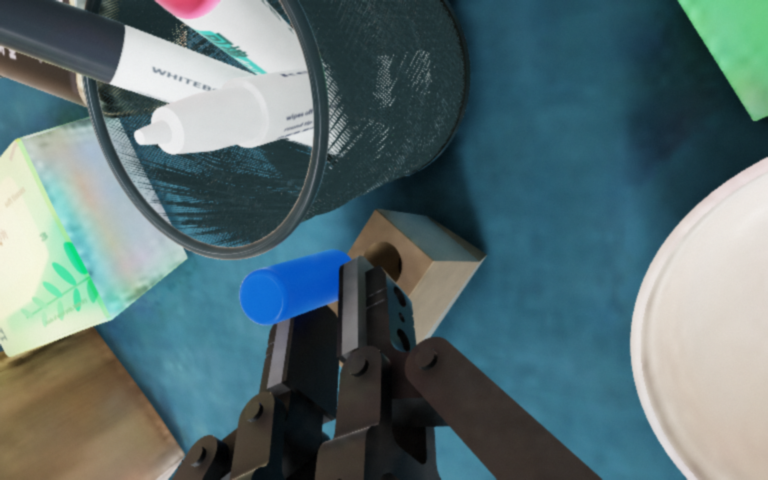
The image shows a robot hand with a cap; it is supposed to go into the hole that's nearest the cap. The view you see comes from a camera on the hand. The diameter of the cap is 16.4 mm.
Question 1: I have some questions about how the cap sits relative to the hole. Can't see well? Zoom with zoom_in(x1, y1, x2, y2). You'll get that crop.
zoom_in(170, 160, 460, 450)
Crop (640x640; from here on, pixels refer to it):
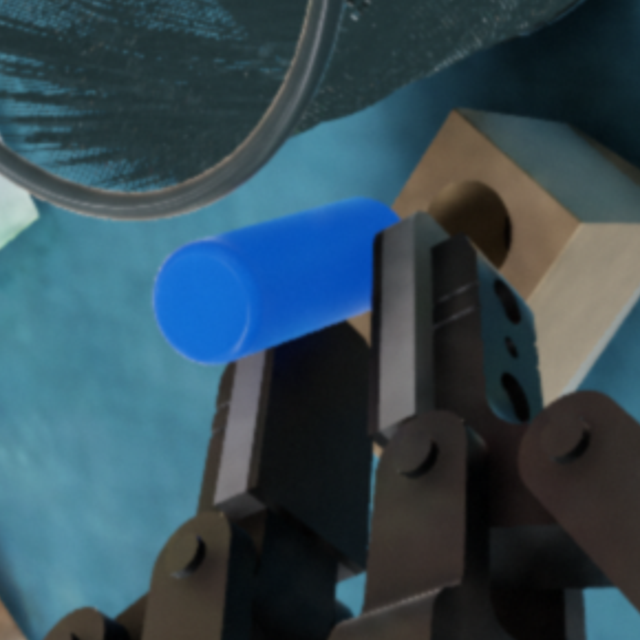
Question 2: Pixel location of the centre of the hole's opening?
[466, 232]
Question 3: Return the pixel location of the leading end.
[361, 253]
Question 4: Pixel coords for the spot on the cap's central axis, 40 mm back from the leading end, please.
[210, 301]
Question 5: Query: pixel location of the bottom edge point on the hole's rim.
[467, 286]
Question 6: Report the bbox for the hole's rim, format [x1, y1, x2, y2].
[423, 179, 511, 286]
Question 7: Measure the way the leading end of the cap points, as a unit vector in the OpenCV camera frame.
[0.35, -0.08, 0.93]
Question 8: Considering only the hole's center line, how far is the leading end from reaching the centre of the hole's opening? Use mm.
26.5 mm
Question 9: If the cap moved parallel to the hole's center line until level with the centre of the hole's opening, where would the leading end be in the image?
[463, 250]
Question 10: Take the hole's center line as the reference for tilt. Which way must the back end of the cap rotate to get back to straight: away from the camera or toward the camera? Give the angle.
Away from the camera, 13°
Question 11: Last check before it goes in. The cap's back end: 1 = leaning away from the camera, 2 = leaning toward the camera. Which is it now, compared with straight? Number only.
2
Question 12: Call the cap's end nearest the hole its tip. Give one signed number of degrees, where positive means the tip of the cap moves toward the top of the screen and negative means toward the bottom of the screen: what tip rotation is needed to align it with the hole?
-7
